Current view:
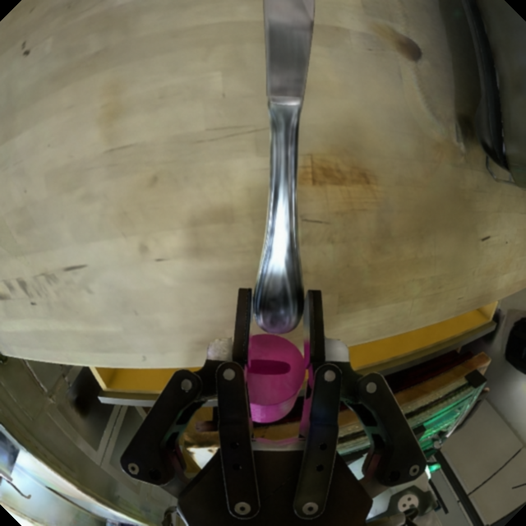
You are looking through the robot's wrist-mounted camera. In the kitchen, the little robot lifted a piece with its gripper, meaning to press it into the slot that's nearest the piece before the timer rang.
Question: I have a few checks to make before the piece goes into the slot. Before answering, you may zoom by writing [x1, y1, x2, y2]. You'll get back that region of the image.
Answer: [140, 140, 430, 430]
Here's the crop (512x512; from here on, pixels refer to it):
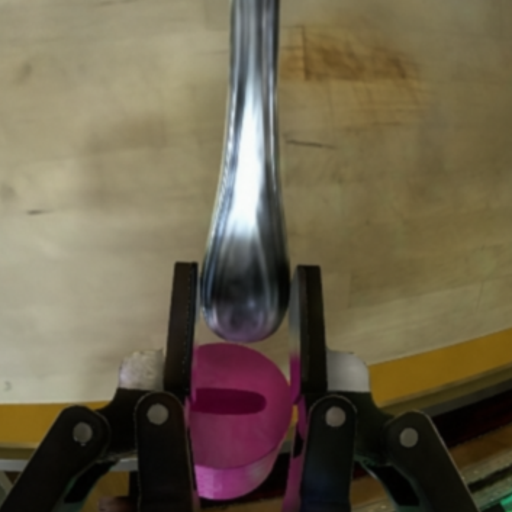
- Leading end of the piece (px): x=242, y=340
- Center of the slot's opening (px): x=221, y=401
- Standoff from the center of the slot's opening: 2.14 cm
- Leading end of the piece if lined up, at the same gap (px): x=222, y=374
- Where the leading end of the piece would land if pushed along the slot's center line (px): x=239, y=370
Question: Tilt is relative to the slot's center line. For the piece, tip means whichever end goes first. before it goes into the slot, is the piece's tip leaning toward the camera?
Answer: yes
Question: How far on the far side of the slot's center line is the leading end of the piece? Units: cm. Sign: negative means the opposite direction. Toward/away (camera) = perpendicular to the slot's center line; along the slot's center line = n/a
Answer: 1.35
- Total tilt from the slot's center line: 14°
